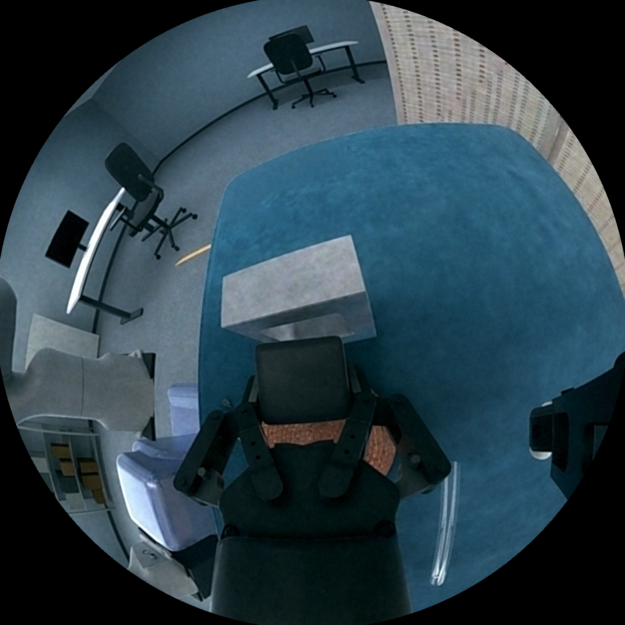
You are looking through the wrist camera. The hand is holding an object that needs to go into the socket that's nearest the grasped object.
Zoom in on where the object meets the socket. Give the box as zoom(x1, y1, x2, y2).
zoom(170, 250, 380, 460)
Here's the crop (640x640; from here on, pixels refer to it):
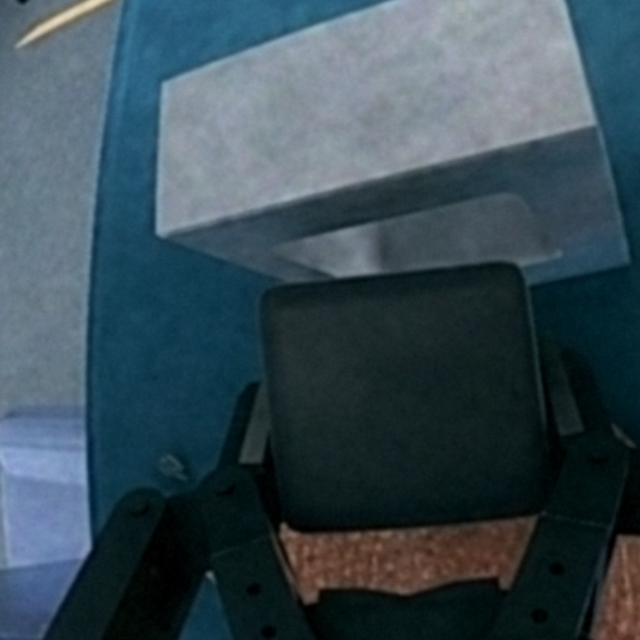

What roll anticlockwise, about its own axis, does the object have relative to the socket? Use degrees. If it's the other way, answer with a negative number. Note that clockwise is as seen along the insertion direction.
-16

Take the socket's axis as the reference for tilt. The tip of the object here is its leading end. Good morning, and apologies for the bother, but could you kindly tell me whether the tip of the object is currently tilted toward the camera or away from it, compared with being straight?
Toward

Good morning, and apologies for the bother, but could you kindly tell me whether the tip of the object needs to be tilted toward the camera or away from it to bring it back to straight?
Away
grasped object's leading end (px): [399, 283]
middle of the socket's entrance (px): [432, 254]
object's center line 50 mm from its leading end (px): [425, 479]
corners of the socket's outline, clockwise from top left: [259, 247], [516, 189], [565, 257], [379, 294]
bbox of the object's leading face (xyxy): [256, 248, 515, 305]
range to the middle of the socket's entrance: 16.9 cm
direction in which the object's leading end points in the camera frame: [-0.13, -0.96, 0.25]
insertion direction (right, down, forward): [-0.12, -0.93, 0.34]
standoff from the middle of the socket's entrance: 6 mm
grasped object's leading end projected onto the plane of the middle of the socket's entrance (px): [396, 258]
